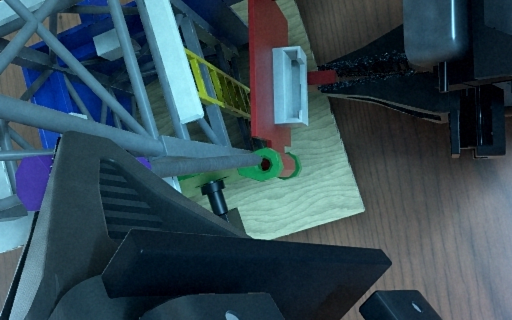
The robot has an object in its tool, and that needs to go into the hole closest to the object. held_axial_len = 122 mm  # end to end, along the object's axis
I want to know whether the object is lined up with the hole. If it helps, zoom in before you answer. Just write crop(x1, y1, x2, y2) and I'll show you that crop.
crop(200, 110, 300, 210)
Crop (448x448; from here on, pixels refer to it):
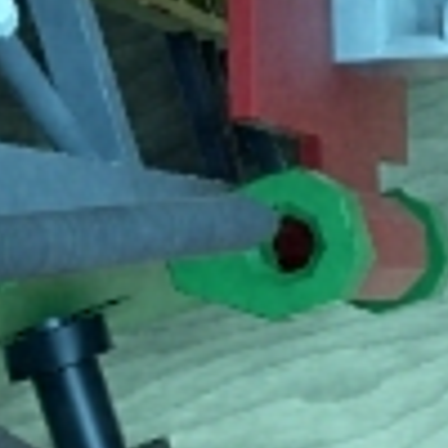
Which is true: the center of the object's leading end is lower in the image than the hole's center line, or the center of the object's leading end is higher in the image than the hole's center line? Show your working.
Leading end at (271, 219), hole at (283, 244)
Gap along the axis ≈ 19.8 mm
Pushed straight in, it lands at (311, 224)
Its miss has a component of 19.6 px toward the top of the picture
Scale that way ≈ 8.76 px/mm
Offset = 19.6 / 8.76 = 2.2 mm
Answer: higher
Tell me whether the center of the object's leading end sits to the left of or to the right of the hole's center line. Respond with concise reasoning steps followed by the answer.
Leading end at (271, 219), hole at (283, 244)
Gap along the axis ≈ 19.8 mm
Pushed straight in, it lands at (311, 224)
Its miss has a component of 28.1 px right
Scale that way ≈ 8.54 px/mm
Offset = 28.1 / 8.54 = 3.3 mm
Answer: right
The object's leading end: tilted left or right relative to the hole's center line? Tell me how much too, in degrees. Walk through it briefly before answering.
Leading end at (271, 219)
30 mm back along its center line: (110, 236)
If it were straight, that would be at (196, 210)
The difference has a component of 90.6 px left
At about 10.23 px/mm, that's 90.6 / 10.23 = 8.9 mm
Its rear end leans asin(8.9 / 30) = 17° that way, so its leading end points right
Answer: 17° right
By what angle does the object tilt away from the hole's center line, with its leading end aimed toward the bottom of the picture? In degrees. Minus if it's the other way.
-5
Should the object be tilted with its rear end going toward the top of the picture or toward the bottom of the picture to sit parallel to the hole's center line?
up
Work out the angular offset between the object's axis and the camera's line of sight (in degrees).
31
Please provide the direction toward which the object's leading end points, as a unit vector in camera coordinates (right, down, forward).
[0.52, -0.06, 0.85]
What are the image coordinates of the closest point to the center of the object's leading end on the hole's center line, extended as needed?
(241, 240)
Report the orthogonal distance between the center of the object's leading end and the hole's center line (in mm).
4.0
